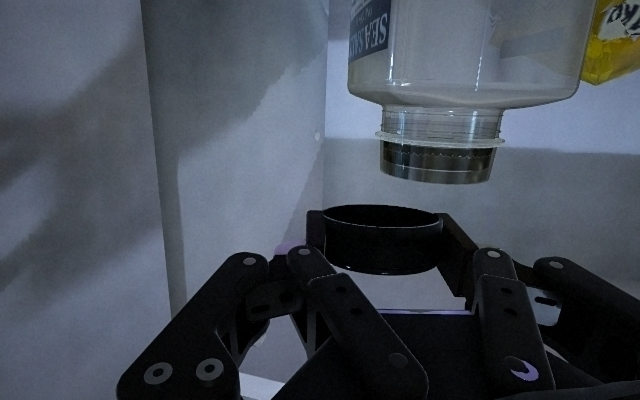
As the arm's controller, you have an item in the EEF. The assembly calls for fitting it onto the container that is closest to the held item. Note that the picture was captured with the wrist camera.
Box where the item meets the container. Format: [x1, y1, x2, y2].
[190, 40, 550, 400]
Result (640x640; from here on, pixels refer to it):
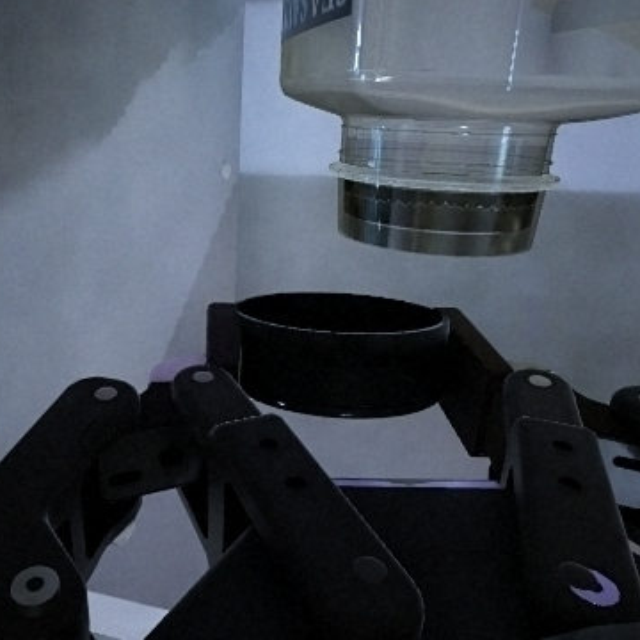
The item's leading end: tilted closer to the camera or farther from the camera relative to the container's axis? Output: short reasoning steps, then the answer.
Leading end at (337, 309)
10 mm back along its center line: (335, 347)
If it were straight, that would be at (334, 345)
The difference has a component of 1.7 px closer to the camera
At about 1.42 px/mm, that's 1.7 / 1.42 = 1.2 mm
Its rear end leans asin(1.2 / 10) = 7° that way, so its leading end points farther from the camera
So: farther
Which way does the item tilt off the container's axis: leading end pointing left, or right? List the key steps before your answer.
Leading end at (337, 309)
10 mm back along its center line: (335, 347)
If it were straight, that would be at (334, 345)
The difference has a component of 1.4 px right
At about 3.89 px/mm, that's 1.4 / 3.89 = 0.4 mm
Its rear end leans asin(0.4 / 10) = 2° that way, so its leading end points left
So: left
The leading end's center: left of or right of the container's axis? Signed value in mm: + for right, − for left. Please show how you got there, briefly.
Leading end at (337, 309), container at (430, 235)
Gap along the axis ≈ 18.0 mm
Pushed straight on, it lands at (342, 240)
Its miss has a component of 87.0 px left
Scale that way ≈ 4.02 px/mm
Offset = 87.0 / 4.02 = 21.6 mm
So: -21.6
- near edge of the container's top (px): (435, 256)
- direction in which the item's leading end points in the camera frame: [0.02, -0.99, -0.16]
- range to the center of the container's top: 17.3 cm
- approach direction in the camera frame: [0.03, -0.96, -0.28]
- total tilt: 7°
